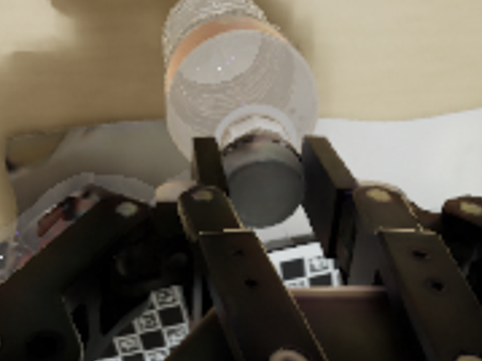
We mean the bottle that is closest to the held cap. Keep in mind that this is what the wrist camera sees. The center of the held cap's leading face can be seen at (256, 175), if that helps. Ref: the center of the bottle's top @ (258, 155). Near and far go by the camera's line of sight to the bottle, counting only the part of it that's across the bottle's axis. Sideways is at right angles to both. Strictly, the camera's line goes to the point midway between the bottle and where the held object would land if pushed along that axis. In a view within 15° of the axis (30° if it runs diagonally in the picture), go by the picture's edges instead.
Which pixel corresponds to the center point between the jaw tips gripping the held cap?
(254, 164)
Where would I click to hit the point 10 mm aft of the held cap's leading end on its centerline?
(261, 192)
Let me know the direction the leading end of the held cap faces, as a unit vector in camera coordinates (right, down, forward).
[0.03, -0.49, 0.87]
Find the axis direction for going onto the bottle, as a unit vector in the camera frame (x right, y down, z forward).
[0.03, -0.42, 0.91]
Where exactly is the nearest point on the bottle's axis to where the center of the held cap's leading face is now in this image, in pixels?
(268, 180)
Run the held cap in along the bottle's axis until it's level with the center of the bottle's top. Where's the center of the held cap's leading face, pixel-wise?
(247, 151)
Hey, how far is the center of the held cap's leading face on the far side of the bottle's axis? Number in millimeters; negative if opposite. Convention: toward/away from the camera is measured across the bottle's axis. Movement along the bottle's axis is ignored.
-3.0
